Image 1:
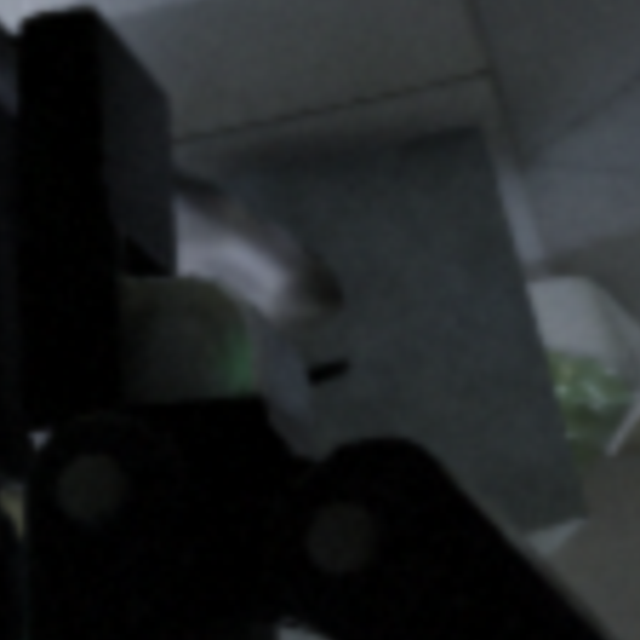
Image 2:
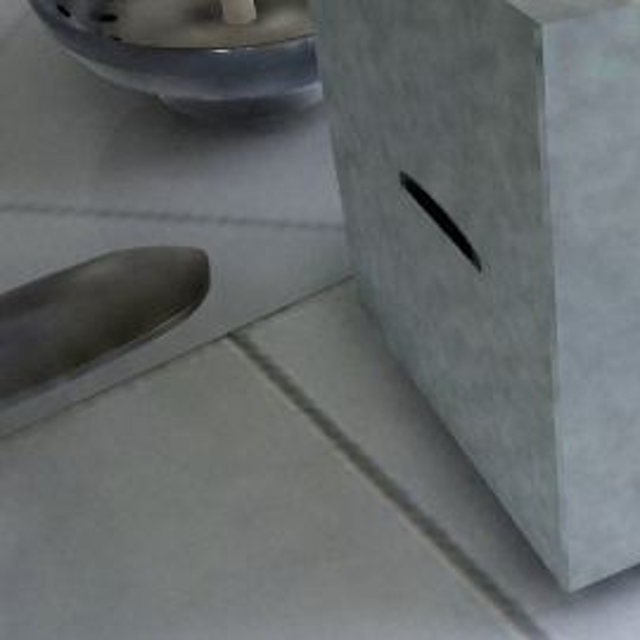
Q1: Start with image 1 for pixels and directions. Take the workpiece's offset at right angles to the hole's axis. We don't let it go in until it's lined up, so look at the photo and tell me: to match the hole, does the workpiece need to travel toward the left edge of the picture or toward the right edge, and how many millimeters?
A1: Toward the left edge, 4.7 mm

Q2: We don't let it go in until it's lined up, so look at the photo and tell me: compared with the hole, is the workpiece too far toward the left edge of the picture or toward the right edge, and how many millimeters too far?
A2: Toward the right edge, 4.7 mm

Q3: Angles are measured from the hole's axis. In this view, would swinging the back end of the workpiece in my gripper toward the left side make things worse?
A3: Yes
